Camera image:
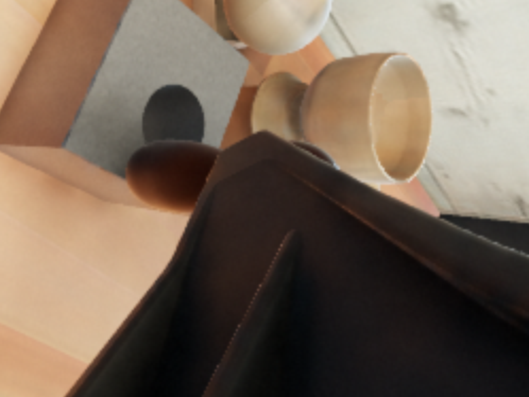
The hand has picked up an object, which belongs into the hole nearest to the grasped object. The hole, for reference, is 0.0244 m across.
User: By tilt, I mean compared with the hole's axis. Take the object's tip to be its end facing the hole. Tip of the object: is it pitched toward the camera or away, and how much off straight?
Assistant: Away, 13°
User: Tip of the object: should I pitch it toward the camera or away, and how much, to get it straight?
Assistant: Toward, 13°
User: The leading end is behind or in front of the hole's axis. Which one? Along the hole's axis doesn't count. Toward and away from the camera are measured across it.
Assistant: in front
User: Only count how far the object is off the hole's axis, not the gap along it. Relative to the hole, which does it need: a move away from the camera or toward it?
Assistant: away
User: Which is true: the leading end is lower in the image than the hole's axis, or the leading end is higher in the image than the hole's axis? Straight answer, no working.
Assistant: lower
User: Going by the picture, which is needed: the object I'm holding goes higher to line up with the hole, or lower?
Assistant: higher
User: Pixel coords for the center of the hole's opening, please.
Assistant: (175, 124)
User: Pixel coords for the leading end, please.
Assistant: (153, 173)
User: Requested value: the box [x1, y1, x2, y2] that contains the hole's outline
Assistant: [142, 84, 204, 164]
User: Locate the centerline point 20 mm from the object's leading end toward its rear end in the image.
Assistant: (185, 176)
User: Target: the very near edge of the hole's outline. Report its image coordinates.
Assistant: (142, 121)
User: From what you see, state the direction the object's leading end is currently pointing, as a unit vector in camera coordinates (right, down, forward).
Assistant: [-0.53, 0.01, 0.85]
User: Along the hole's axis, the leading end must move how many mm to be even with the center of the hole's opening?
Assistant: 5 mm
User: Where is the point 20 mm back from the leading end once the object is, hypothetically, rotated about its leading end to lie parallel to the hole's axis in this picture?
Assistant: (200, 177)
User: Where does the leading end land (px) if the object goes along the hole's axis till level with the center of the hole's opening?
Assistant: (143, 172)
